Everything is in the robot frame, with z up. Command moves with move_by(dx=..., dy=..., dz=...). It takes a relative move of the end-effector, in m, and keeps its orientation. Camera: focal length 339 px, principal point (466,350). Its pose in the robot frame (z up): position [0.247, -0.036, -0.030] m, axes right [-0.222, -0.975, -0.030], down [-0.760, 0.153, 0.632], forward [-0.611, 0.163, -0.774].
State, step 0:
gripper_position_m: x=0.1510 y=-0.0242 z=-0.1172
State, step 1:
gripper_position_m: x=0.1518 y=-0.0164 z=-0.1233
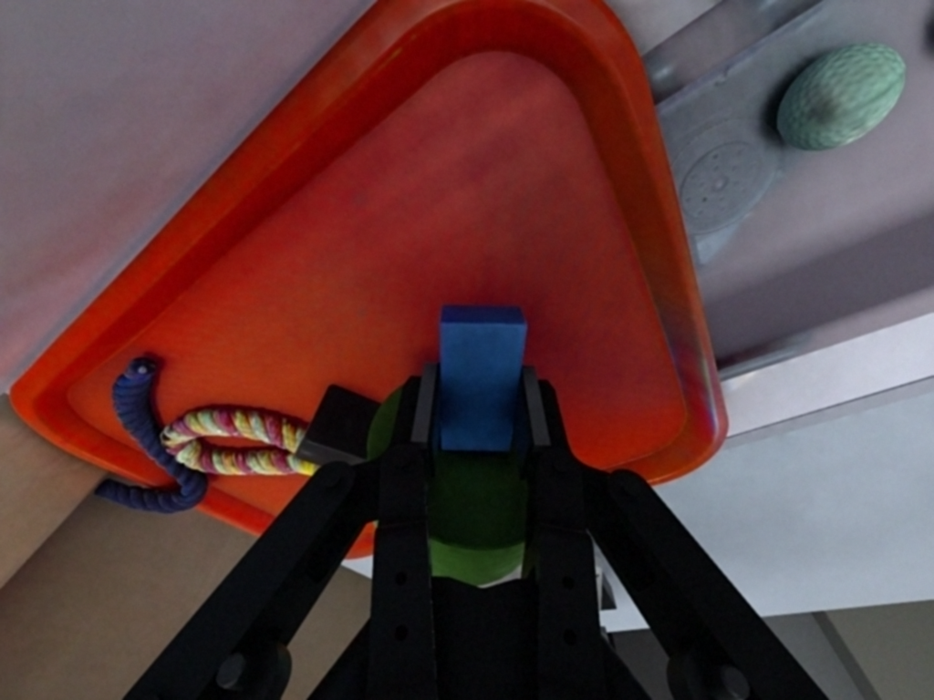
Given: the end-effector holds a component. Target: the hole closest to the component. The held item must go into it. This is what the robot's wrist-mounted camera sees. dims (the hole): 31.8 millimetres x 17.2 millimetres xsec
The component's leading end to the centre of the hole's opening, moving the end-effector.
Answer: move_by(dx=-0.0029, dy=0.0014, dz=-0.0026)

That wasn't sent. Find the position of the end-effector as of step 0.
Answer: x=0.1510 y=-0.0242 z=-0.1172

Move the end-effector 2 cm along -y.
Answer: move_by(dx=0.0000, dy=-0.0200, dz=0.0000)
